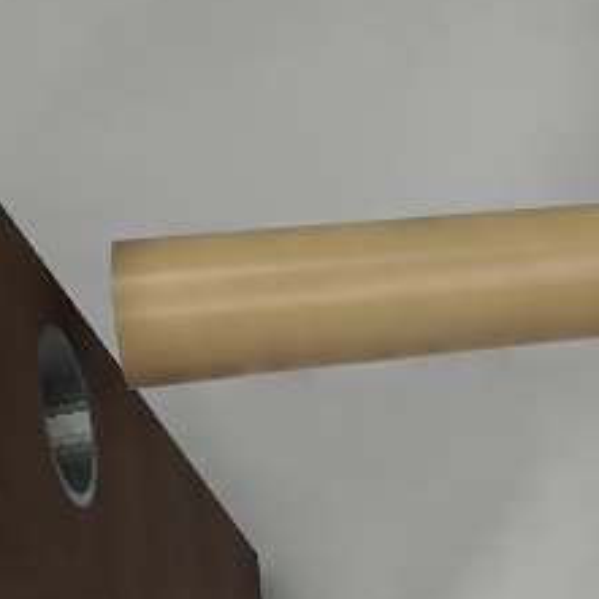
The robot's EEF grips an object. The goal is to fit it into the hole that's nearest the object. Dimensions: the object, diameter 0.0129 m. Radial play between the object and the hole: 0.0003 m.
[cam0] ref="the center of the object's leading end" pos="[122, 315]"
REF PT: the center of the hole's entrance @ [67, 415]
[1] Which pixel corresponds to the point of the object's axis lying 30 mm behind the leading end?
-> [469, 282]
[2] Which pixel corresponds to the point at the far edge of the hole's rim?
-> [87, 410]
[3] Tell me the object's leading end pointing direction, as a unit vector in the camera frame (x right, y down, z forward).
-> [-0.99, 0.10, -0.12]
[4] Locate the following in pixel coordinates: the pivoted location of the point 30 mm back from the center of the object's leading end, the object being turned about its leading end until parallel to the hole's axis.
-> [464, 255]
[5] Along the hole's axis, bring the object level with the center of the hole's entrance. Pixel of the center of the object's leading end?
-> [67, 325]
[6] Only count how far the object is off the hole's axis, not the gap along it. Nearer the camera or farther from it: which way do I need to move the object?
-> Nearer the camera.
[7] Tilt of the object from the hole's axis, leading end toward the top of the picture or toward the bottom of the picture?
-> Up
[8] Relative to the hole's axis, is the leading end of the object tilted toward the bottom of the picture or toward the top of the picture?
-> Up
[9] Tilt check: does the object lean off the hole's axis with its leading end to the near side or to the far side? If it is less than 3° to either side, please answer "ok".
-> Near side
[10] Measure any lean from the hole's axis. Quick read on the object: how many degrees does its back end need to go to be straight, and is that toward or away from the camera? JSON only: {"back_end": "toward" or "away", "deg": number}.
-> {"back_end": "toward", "deg": 7}
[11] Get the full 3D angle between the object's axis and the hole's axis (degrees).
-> 8°
